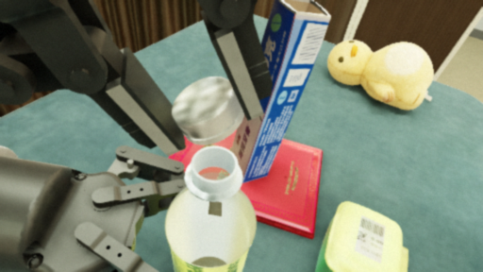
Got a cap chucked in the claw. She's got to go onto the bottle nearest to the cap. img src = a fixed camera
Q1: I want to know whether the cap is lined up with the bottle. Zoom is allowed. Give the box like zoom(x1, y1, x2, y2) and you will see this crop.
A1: zoom(130, 60, 300, 230)
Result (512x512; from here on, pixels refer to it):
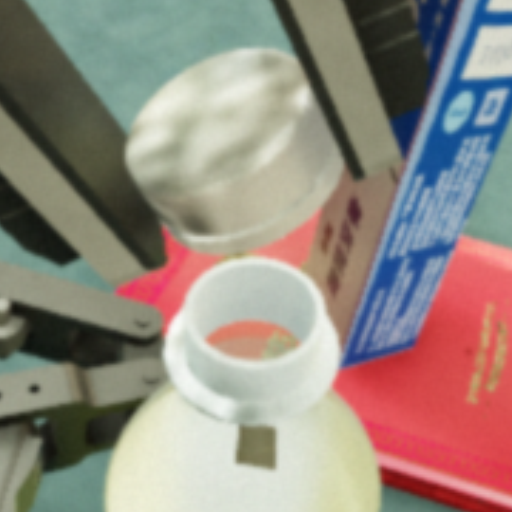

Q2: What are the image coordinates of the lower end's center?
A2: [252, 176]

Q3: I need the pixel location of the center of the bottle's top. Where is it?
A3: [255, 308]

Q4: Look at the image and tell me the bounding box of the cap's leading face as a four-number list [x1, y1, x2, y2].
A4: [163, 105, 346, 256]

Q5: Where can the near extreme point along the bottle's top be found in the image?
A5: [251, 368]

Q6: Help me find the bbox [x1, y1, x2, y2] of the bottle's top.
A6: [183, 256, 325, 367]

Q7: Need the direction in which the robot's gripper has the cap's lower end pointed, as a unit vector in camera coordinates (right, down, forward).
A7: [0.34, 0.61, 0.71]

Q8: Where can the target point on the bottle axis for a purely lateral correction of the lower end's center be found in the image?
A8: [266, 155]

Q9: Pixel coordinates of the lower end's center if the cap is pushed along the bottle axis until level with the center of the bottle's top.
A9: [243, 329]

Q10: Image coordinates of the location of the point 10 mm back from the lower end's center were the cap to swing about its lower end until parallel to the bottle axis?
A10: [255, 120]

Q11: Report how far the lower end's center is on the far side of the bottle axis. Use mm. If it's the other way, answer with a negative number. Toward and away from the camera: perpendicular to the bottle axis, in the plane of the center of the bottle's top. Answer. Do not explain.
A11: -5

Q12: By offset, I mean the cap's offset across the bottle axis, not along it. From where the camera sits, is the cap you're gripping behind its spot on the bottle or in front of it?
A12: In front

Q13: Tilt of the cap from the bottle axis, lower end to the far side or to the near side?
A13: far side

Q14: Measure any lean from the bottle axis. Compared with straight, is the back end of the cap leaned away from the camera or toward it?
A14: Toward the camera

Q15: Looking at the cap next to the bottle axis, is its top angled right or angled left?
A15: left

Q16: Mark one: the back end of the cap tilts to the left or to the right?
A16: left
